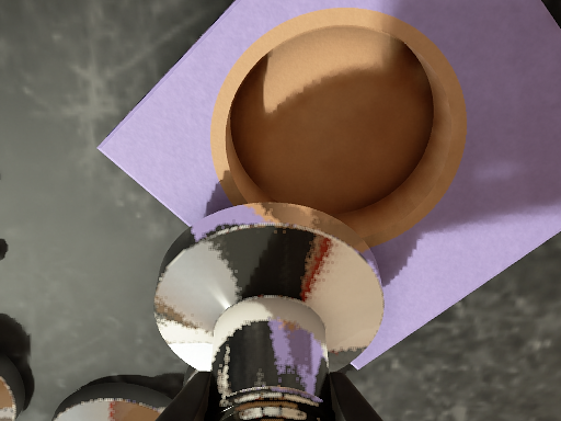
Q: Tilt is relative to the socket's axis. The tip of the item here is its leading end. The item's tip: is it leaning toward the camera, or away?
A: toward

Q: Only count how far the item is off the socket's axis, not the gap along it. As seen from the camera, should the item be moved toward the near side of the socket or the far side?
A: near

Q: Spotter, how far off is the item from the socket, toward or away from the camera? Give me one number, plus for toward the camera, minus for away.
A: -32.3 mm

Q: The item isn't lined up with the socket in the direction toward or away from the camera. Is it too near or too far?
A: Too far

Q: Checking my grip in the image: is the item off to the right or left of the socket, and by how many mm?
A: Left, 21.5 mm
